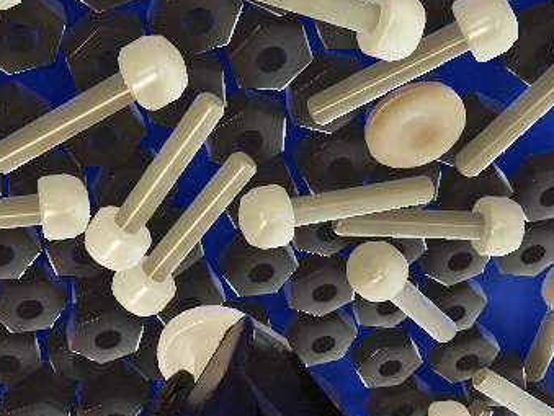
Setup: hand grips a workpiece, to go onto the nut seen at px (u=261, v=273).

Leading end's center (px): [213, 348]
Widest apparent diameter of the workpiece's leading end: 109 px
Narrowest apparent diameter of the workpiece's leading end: 83 px
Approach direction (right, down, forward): [-0.19, -0.73, 0.65]
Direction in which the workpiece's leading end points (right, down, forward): [0.04, -0.64, 0.77]
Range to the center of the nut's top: 15.0 cm
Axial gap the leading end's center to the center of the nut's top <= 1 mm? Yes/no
No
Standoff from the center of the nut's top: 7.2 mm
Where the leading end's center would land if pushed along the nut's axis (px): [199, 300]
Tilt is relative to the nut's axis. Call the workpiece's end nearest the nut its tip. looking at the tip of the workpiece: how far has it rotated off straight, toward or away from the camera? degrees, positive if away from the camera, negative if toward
+12°
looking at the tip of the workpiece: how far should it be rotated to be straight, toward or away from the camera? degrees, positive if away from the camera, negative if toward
-12°
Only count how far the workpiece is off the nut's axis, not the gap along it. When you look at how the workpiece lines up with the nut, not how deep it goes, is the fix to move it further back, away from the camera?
No
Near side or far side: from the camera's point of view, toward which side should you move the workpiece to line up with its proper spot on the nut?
Near side
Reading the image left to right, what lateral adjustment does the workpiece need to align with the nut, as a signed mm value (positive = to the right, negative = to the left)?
+7.3 mm
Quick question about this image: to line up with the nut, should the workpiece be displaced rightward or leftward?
It should be displaced rightward.
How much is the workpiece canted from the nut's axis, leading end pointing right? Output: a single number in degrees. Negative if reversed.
+10
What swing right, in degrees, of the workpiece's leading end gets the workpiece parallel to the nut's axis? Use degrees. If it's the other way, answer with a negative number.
-10
